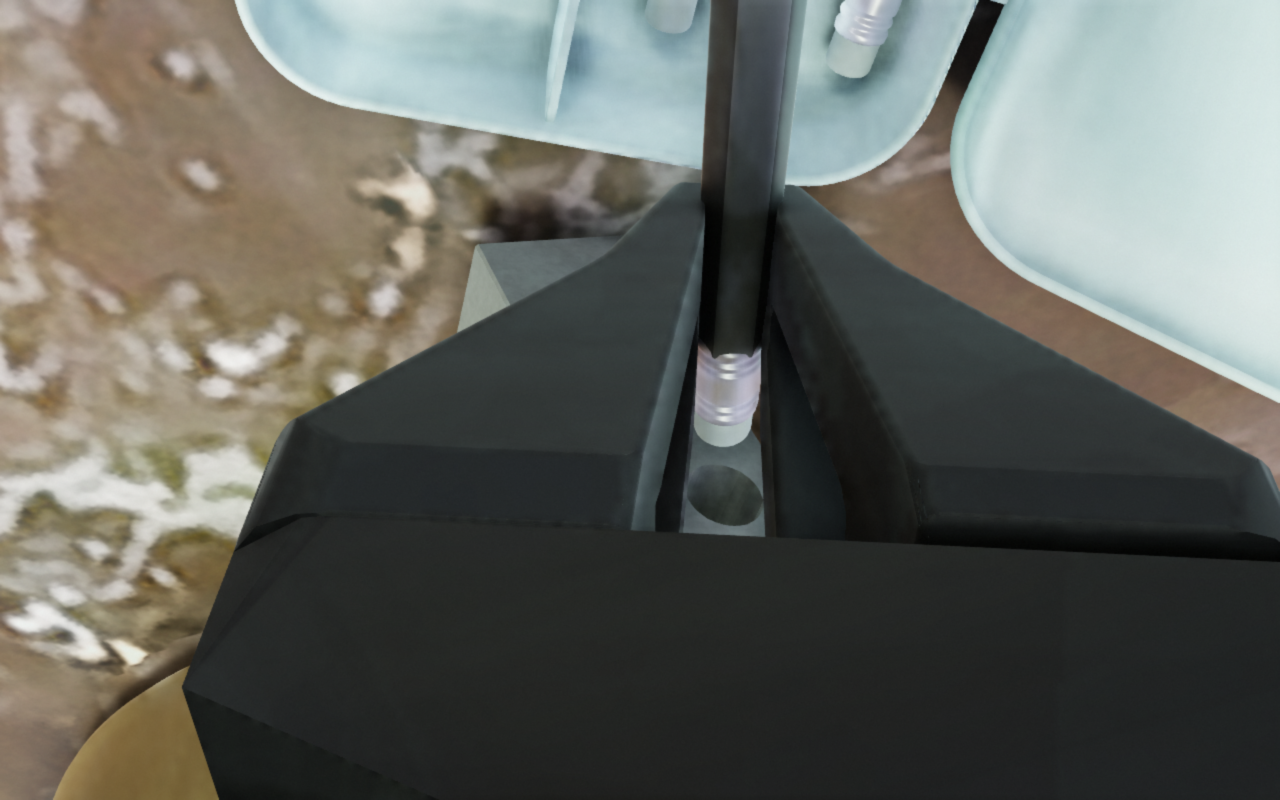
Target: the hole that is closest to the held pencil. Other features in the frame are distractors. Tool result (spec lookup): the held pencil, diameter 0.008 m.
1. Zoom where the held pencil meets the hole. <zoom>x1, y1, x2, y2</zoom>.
<zoom>560, 190, 910, 540</zoom>
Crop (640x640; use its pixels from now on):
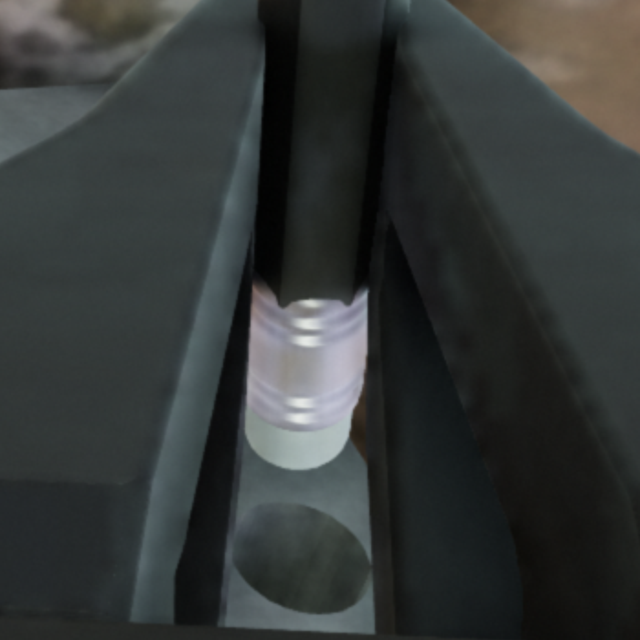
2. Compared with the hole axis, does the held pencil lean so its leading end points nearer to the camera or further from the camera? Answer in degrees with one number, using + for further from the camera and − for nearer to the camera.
15
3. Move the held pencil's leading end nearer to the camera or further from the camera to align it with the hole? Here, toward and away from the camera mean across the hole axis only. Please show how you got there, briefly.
Leading end at (296, 432), hole at (300, 557)
Gap along the axis ≈ 12.8 mm
Pushed straight in, it lands at (242, 560)
Its miss has a component of 26.4 px nearer to the camera
Scale that way ≈ 9.9 px/mm
Offset = 26.4 / 9.9 = 2.7 mm
Answer: further
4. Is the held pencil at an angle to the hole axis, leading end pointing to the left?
no
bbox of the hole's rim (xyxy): [228, 502, 371, 614]
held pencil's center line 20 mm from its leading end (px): (313, 238)
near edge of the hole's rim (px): (279, 606)
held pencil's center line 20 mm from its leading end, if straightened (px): (393, 201)
